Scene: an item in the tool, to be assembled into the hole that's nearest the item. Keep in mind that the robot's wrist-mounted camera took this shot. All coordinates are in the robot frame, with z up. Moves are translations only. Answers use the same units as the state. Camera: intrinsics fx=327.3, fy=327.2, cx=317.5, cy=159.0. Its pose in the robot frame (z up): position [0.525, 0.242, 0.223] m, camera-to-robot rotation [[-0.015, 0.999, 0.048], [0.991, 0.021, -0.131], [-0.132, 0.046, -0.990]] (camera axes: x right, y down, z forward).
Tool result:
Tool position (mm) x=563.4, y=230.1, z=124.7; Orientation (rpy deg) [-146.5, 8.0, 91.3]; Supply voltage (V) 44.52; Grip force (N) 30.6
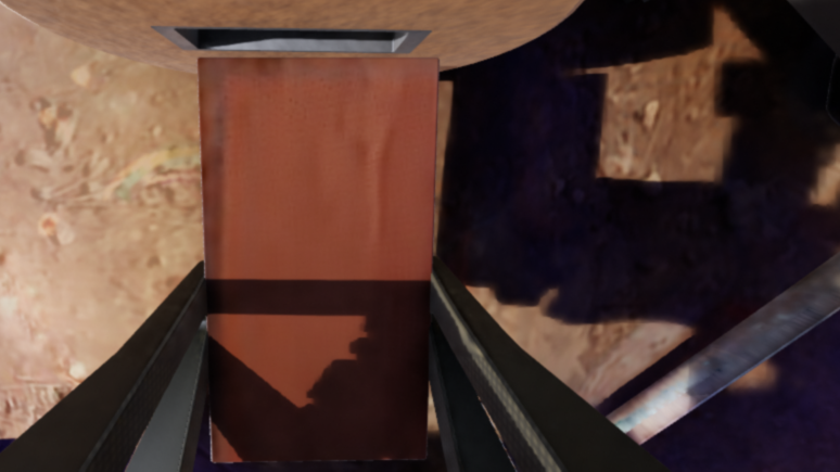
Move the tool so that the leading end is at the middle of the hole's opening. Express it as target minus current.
x=-7.3, y=-7.6, z=-3.2
